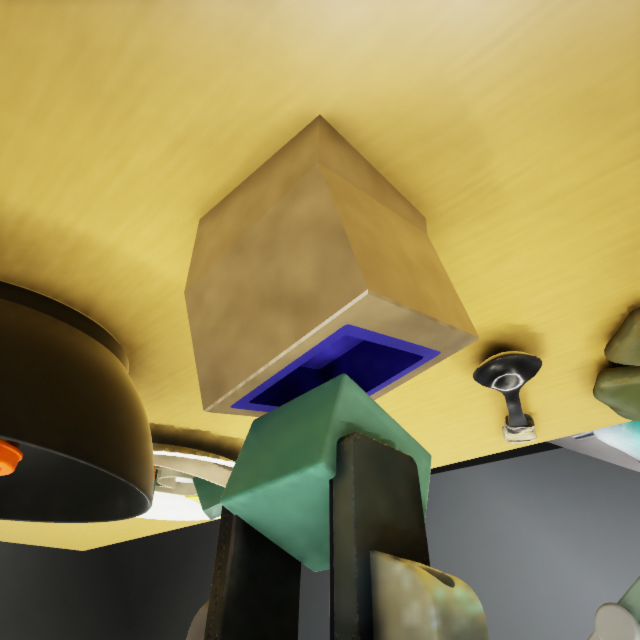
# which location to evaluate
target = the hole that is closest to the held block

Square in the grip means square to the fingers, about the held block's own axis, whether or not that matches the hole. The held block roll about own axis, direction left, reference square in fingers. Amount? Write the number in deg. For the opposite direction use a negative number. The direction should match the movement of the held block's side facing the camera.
0
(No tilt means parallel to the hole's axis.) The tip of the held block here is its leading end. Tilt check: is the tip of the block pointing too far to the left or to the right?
right
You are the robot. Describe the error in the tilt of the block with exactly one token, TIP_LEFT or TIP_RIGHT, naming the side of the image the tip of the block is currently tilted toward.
TIP_RIGHT
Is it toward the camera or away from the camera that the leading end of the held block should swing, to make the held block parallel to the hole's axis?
Toward
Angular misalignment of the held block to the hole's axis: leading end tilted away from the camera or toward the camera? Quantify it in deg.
26 degrees away
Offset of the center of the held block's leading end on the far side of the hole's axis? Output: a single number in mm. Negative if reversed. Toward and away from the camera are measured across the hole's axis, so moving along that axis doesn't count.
0.0
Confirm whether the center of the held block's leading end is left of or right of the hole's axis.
Left
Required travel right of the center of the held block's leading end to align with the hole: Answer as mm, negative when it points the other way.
+4.3
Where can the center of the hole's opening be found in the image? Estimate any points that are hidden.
x=338, y=379
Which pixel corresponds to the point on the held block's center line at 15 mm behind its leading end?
x=326, y=482
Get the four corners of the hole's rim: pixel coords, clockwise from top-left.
x=247, y=402, x=347, y=332, x=425, y=357, x=332, y=413
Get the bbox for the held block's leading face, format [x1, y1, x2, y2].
[254, 371, 431, 480]
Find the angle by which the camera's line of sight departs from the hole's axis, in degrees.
67
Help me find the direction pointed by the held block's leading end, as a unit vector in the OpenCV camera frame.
[0.24, -0.60, 0.76]
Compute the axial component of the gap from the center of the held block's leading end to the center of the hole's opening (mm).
14.9
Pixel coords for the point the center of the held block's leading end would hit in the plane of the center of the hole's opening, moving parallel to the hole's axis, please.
x=324, y=384
